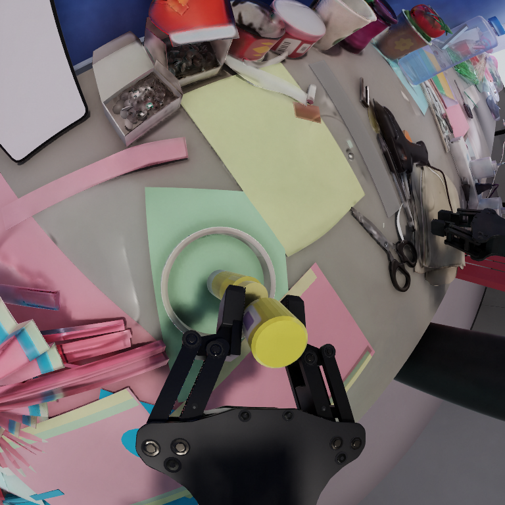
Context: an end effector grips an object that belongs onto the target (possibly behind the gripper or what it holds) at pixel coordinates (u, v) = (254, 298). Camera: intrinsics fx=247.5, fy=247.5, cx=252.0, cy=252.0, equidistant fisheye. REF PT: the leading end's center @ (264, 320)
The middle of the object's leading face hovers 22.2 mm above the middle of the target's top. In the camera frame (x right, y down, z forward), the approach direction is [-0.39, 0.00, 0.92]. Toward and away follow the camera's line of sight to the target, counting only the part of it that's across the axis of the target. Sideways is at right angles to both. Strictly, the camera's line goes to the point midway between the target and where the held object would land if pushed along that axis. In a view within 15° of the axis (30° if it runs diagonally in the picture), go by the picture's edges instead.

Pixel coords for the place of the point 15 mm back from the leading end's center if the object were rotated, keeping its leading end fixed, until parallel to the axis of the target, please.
(281, 329)
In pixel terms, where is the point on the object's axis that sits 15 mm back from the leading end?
(274, 334)
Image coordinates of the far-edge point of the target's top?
(266, 304)
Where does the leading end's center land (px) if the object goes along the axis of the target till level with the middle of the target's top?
(245, 309)
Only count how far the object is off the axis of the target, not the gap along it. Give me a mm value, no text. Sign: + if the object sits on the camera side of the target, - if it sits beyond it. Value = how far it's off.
1
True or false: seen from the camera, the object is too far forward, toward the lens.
True
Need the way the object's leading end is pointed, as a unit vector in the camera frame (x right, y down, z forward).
[-0.20, -0.10, 0.97]
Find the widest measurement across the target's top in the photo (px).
31
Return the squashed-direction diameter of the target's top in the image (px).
28
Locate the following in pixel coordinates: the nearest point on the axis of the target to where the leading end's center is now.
(274, 306)
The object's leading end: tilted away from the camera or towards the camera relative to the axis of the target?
Away
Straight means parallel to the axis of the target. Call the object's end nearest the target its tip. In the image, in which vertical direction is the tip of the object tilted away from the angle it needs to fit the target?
Up
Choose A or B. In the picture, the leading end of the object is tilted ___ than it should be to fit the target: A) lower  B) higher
B
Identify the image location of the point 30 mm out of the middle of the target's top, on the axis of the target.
(283, 310)
